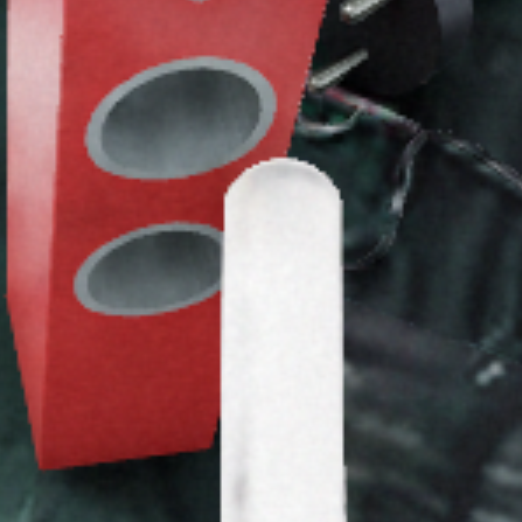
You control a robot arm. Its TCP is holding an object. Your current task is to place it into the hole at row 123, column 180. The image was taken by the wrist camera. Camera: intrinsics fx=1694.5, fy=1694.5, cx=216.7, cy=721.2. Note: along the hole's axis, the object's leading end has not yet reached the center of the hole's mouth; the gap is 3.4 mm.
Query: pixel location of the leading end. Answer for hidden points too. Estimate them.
[281, 186]
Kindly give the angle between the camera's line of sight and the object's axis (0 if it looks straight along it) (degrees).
52°
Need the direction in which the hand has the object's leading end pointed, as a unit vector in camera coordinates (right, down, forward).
[0.00, -0.94, 0.34]
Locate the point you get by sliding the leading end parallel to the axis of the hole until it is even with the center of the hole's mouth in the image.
[276, 166]
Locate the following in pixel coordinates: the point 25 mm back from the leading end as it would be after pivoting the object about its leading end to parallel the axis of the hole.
[318, 337]
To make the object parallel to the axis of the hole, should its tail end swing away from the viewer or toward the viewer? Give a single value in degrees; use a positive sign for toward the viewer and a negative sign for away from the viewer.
-6
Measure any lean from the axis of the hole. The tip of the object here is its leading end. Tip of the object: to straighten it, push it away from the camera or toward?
Toward
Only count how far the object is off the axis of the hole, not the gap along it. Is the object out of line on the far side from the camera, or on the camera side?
On the far side from the camera, 16.0 mm.
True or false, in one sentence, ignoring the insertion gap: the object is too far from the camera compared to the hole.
True, it is too far from the camera.
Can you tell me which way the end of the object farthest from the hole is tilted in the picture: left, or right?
Left
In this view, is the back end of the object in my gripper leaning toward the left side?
Yes
